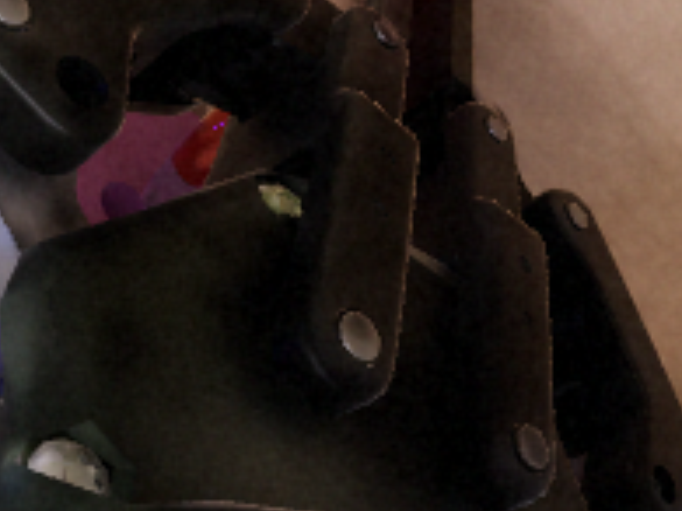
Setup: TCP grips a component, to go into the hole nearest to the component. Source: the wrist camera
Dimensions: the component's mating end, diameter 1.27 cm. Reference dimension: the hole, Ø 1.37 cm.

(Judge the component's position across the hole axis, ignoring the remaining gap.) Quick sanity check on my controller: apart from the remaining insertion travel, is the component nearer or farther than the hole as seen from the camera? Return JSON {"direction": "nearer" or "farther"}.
{"direction": "farther"}

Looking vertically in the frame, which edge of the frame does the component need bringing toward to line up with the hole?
The top edge

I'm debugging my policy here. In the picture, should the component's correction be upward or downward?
Upward
